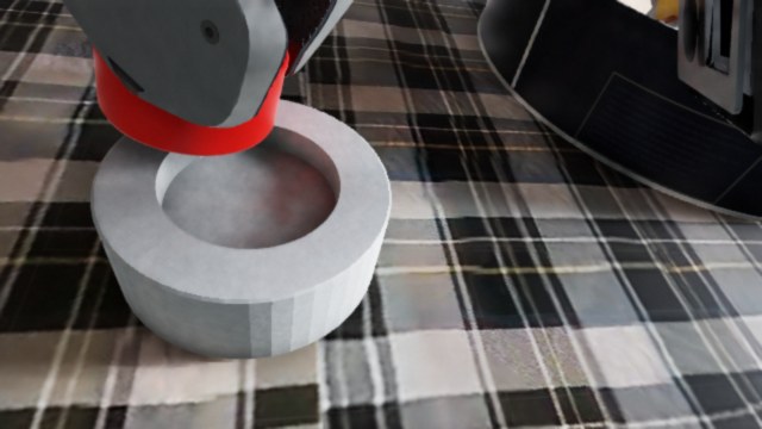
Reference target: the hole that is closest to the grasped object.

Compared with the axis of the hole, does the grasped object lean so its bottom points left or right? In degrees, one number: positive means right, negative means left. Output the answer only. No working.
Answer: -9.2

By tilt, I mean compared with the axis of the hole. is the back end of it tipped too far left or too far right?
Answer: right

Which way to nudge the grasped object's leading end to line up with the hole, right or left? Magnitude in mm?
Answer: 15.7 mm right

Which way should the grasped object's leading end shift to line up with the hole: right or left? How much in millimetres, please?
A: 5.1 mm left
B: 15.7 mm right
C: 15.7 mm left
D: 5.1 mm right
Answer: B

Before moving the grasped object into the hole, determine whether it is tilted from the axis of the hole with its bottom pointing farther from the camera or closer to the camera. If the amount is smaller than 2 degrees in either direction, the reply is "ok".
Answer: closer

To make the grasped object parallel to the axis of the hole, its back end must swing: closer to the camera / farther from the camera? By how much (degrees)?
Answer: 2.8 degrees closer

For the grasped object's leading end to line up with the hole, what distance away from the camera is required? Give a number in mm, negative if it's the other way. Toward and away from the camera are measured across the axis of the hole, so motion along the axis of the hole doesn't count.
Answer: -29.6

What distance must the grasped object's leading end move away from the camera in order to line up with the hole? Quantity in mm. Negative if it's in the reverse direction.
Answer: -29.6

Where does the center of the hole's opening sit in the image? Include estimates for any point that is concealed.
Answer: (252, 178)

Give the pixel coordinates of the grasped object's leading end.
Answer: (192, 106)

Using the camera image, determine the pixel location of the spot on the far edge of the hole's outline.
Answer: (244, 123)

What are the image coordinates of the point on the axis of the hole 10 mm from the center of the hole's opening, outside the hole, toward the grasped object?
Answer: (251, 153)

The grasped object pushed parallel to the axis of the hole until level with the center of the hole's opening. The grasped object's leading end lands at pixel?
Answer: (193, 118)
